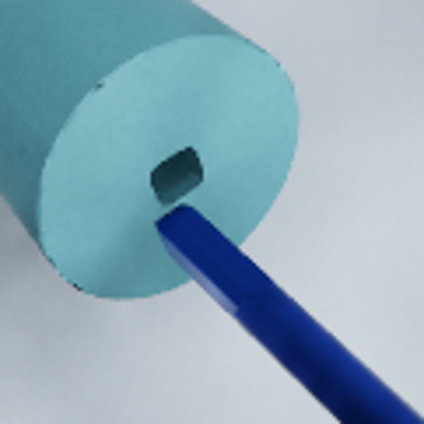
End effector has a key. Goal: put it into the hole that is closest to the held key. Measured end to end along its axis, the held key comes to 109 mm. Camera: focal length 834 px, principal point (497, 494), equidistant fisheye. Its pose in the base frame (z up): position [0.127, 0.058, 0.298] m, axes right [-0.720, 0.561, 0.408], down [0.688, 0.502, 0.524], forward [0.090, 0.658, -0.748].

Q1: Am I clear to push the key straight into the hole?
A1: No. Shift the key 7.1 mm toward the top of the picture. Then slide it straight in.

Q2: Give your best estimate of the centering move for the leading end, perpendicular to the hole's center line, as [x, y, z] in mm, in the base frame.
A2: [-7.0, 0.7, -0.9]

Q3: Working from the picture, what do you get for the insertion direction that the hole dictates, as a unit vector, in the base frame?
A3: [0.06, -0.54, -0.84]

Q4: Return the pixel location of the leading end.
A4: (171, 222)

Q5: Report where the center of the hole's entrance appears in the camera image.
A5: (177, 176)

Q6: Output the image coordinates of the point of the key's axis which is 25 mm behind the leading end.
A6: (244, 291)

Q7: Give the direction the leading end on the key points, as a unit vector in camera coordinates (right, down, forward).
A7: [-0.71, -0.65, 0.26]

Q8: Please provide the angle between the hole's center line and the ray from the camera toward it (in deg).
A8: 43°

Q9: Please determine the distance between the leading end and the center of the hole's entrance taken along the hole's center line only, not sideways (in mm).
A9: 8.5 mm

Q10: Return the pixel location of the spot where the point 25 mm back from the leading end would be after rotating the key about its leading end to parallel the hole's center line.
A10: (240, 294)

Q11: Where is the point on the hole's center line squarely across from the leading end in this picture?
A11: (198, 197)

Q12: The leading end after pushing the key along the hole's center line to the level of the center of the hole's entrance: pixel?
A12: (151, 201)

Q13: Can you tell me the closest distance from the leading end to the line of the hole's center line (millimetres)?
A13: 7.1 mm
